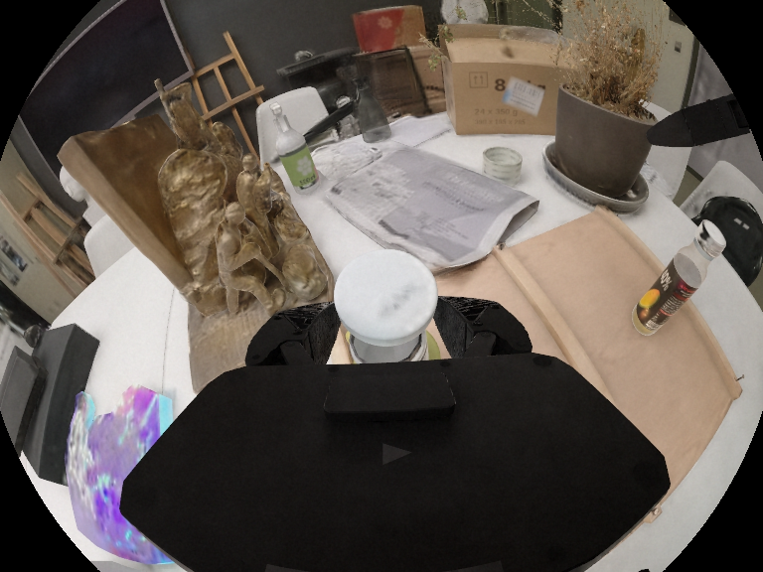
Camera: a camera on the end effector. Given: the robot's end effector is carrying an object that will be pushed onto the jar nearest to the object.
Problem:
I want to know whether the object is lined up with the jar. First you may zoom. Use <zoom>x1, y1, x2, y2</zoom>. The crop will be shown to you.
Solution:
<zoom>310, 220, 510, 420</zoom>
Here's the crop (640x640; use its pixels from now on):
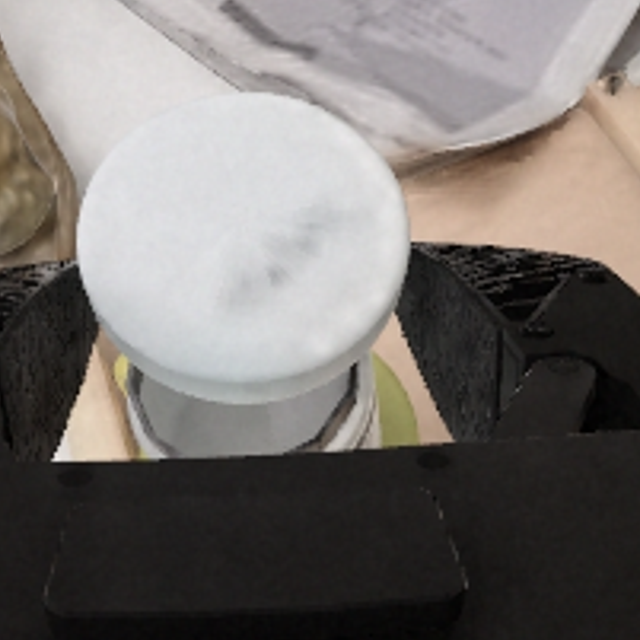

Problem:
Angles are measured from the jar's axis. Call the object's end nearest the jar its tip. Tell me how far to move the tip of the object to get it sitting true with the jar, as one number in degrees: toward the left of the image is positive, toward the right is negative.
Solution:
-7°

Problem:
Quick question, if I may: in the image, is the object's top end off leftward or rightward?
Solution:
It is off 7° rightward.

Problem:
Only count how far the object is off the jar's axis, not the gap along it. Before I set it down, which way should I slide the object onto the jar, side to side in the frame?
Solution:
Left

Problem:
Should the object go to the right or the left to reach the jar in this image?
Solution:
The left

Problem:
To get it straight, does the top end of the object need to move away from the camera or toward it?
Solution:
Away

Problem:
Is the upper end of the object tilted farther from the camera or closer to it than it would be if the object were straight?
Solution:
closer

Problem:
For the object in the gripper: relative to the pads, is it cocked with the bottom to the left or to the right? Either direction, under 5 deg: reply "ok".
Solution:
ok

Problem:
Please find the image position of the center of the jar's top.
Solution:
(239,360)

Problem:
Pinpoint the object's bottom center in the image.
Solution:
(244,250)

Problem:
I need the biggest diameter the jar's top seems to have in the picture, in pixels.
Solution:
237 px

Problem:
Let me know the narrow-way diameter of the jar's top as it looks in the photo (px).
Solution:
207 px

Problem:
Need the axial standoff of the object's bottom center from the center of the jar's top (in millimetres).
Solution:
39.3 mm

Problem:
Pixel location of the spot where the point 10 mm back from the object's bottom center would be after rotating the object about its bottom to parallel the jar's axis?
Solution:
(234,219)

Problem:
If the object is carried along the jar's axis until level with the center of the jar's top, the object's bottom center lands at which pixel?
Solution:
(274,346)
